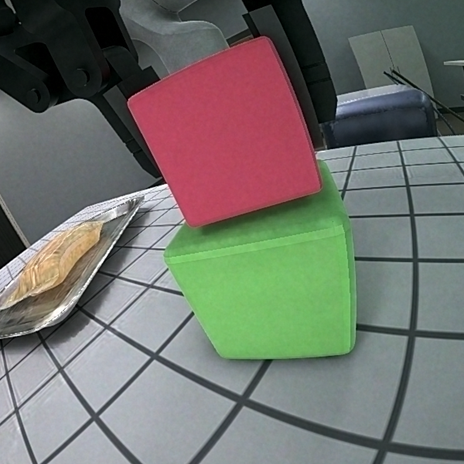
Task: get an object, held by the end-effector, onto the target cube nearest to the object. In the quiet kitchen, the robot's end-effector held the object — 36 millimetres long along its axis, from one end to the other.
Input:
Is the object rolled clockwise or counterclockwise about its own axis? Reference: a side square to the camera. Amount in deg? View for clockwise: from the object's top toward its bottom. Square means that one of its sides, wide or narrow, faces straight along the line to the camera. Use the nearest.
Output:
Clockwise, 7°
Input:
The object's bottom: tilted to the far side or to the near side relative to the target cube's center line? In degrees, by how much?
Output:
Far side, 1°
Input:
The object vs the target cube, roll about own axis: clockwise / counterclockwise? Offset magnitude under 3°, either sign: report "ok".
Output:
Counterclockwise
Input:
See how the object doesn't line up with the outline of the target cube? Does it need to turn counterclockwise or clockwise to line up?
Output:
clockwise
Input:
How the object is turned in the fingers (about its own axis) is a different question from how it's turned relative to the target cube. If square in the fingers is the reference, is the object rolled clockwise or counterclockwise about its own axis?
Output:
Counterclockwise
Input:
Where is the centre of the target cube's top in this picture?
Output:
(254, 195)
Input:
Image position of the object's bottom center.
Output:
(255, 186)
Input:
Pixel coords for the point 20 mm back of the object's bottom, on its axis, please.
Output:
(229, 123)
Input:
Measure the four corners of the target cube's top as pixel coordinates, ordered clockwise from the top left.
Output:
(208, 187), (321, 155), (345, 215), (158, 252)
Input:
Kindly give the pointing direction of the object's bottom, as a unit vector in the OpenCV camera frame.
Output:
[0.42, 0.82, 0.38]
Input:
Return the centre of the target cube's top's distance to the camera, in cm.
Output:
7.9 cm
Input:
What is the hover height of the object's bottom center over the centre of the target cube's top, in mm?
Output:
2.9 mm
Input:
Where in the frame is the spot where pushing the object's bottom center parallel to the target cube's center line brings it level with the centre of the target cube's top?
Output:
(258, 195)
